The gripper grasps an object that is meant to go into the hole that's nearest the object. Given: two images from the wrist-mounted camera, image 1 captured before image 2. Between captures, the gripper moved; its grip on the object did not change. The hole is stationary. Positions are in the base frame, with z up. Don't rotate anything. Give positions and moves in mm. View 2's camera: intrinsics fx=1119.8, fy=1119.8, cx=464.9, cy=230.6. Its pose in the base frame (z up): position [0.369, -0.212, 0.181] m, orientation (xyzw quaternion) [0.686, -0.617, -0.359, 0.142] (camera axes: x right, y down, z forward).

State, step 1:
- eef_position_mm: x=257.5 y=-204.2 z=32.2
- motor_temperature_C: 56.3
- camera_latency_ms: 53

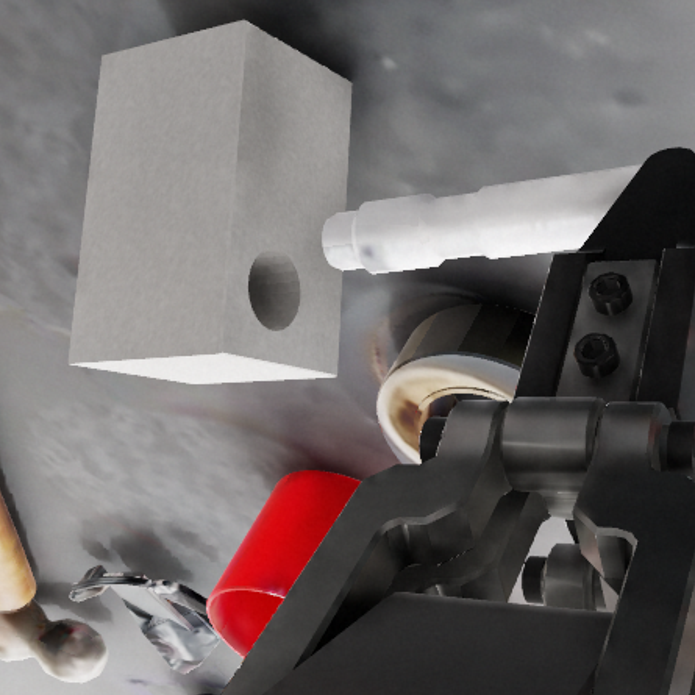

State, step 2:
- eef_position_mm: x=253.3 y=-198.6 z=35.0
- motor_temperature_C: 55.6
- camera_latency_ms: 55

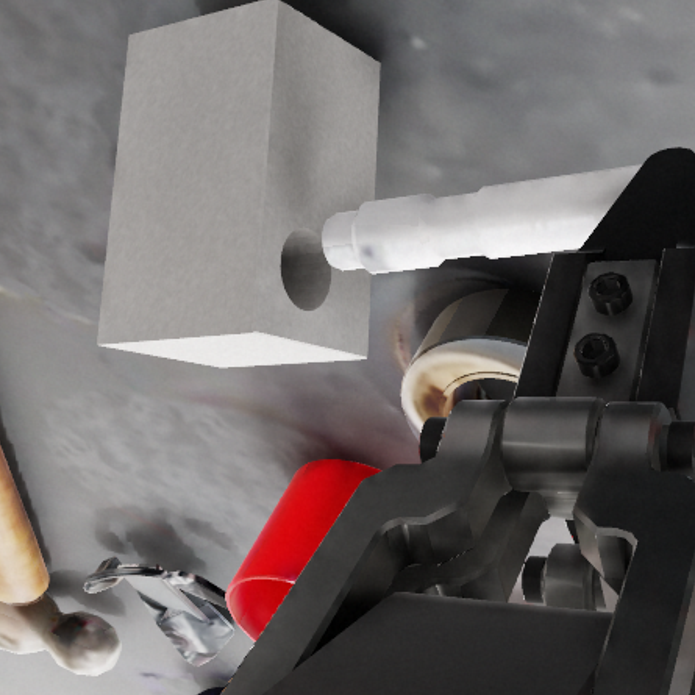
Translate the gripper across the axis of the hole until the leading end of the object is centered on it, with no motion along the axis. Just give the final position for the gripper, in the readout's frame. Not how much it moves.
x=249.1 y=-200.3 z=35.9
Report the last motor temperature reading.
55.6 C
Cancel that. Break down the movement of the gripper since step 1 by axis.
x=-4.2 y=5.6 z=2.8
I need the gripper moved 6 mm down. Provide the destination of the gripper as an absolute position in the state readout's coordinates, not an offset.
x=253.3 y=-198.6 z=29.0
